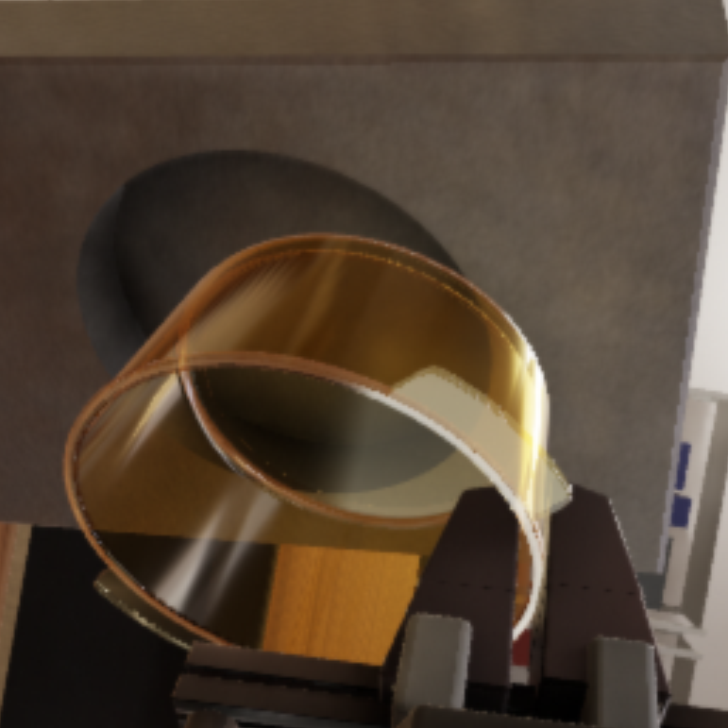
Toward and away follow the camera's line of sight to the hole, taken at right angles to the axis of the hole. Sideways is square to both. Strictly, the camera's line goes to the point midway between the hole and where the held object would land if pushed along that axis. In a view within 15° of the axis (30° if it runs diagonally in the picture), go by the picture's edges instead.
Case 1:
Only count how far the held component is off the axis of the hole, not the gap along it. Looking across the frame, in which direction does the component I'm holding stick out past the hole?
To the right.
